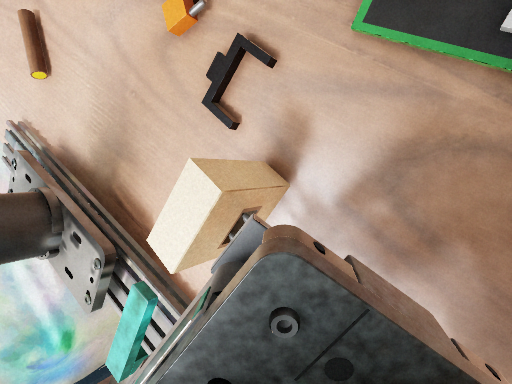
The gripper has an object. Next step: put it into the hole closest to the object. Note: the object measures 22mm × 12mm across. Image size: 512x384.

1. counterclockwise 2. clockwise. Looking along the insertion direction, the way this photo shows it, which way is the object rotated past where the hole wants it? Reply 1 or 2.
2

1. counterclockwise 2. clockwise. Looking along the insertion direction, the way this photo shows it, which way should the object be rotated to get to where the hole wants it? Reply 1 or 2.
1

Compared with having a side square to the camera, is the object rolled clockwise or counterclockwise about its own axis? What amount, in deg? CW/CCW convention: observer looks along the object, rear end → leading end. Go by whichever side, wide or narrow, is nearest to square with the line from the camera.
26° counterclockwise

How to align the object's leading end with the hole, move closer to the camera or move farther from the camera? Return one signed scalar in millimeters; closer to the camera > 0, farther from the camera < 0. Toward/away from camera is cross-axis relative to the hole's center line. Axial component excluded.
-9.3

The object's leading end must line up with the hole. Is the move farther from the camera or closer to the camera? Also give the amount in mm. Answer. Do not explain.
9.3 mm farther

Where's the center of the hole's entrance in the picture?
(240, 227)

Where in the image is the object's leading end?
(237, 224)

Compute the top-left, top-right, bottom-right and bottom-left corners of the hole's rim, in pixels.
(242, 212), (258, 209), (237, 239), (221, 245)

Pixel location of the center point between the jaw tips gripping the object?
(274, 264)

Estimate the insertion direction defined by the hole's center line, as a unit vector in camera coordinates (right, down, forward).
[-0.66, -0.64, 0.40]

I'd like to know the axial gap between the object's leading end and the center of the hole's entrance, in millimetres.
1.3

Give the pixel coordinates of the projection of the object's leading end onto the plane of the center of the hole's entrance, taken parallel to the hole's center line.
(236, 223)
